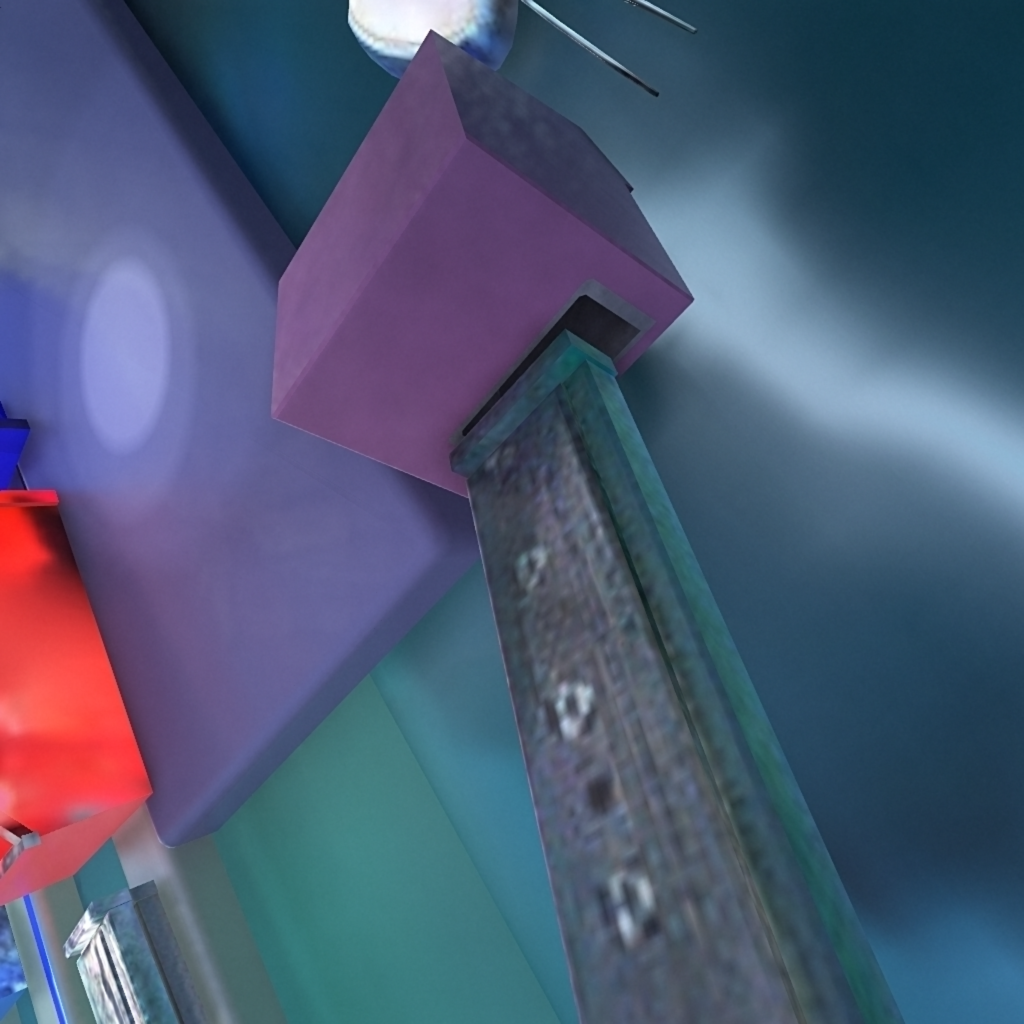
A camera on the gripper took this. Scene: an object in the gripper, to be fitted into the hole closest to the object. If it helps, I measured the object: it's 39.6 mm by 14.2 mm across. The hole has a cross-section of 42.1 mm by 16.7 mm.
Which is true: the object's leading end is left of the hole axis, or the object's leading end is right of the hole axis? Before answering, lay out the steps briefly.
Leading end at (525, 407), hole at (546, 384)
Gap along the axis ≈ 1.7 mm
Pushed straight in, it lands at (524, 402)
Its miss has a component of 26.9 px left
Scale that way ≈ 4.6 px/mm
Offset = 26.9 / 4.6 = 5.8 mm
Final answer: Left
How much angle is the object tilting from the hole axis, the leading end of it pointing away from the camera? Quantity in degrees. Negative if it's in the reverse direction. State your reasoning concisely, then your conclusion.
Leading end at (525, 407)
50 mm back along its center line: (582, 589)
If it were straight, that would be at (577, 589)
The difference has a component of 1.4 px farther from the camera
At about 3.3 px/mm, that's 1.4 / 3.3 = 0.4 mm
Its rear end leans asin(0.4 / 50) = 0° that way
Final answer: 0
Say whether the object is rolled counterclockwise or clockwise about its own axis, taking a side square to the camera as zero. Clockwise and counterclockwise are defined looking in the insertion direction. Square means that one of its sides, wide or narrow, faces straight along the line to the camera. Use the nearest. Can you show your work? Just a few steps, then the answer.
Across its leading end, its midline runs from (470, 464) to (587, 342)
Square to the camera, that would run from (439, 434) to (612, 379)
So it's rolled about 36° counterclockwise
Final answer: Counterclockwise
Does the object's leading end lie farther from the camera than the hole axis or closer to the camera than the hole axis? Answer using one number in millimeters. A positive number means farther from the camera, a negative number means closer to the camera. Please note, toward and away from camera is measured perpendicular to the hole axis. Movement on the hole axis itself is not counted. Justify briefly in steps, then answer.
Leading end at (525, 407), hole at (546, 384)
Gap along the axis ≈ 1.7 mm
Pushed straight in, it lands at (524, 402)
Its miss has a component of 10.5 px farther from the camera
Scale that way ≈ 3.54 px/mm
Offset = 10.5 / 3.54 = 3.0 mm
Final answer: +3.0
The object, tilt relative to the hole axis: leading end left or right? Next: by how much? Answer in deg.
1 degree left
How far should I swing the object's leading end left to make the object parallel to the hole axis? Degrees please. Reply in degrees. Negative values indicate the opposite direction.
-1
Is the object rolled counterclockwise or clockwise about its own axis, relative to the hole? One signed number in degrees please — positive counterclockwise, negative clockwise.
-2
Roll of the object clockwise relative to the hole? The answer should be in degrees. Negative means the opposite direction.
+2
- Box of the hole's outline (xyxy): [459, 292, 640, 460]
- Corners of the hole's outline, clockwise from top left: (582, 292), (640, 330), (516, 460), (459, 433)
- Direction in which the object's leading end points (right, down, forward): [-0.19, -0.73, 0.66]
